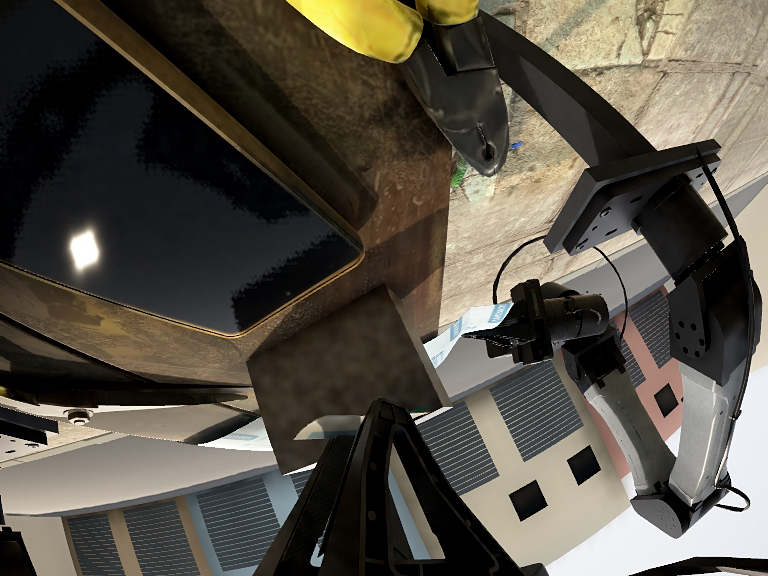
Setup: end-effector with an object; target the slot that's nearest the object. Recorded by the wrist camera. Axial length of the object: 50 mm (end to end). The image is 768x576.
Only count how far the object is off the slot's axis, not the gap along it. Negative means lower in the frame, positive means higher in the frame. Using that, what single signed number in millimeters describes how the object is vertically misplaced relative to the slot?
-1.9 mm
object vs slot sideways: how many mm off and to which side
9.7 mm, right
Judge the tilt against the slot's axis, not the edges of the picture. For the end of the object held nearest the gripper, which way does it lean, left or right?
left
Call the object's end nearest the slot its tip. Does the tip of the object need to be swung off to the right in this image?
No.
